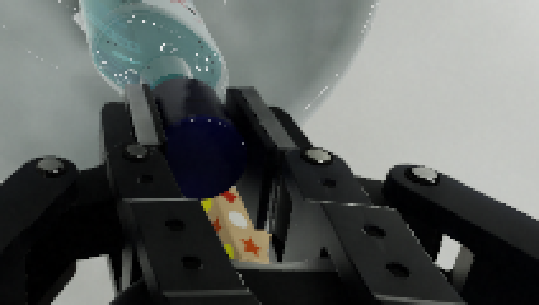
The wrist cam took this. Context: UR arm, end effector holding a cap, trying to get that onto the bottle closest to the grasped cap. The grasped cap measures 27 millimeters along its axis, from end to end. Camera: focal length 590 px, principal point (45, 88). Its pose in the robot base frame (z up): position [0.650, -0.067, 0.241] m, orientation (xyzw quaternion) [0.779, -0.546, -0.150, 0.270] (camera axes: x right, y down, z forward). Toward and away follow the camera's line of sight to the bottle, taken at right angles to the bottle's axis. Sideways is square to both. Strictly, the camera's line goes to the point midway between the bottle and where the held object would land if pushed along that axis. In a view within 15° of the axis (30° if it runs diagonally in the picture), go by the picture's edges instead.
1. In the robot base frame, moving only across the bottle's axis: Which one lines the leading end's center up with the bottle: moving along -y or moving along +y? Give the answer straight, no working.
+y
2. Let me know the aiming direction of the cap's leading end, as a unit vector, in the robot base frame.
[-0.16, -0.16, -0.97]
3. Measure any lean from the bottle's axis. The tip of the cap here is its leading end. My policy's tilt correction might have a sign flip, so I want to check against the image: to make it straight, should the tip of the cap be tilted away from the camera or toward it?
The tip should be tilted toward the camera.
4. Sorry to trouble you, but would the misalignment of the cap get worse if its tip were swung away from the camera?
Yes
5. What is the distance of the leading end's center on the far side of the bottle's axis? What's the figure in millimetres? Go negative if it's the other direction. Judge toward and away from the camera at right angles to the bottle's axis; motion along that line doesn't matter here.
4.4
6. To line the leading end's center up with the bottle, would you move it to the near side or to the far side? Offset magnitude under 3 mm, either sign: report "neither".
Near side
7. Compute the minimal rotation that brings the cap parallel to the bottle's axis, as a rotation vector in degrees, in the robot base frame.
[9, -9, 0]
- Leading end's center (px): (180, 114)
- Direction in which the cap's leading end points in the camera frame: [0.03, -0.40, 0.92]
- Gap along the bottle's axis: 13.5 mm
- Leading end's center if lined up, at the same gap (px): (175, 103)
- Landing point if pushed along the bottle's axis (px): (169, 87)
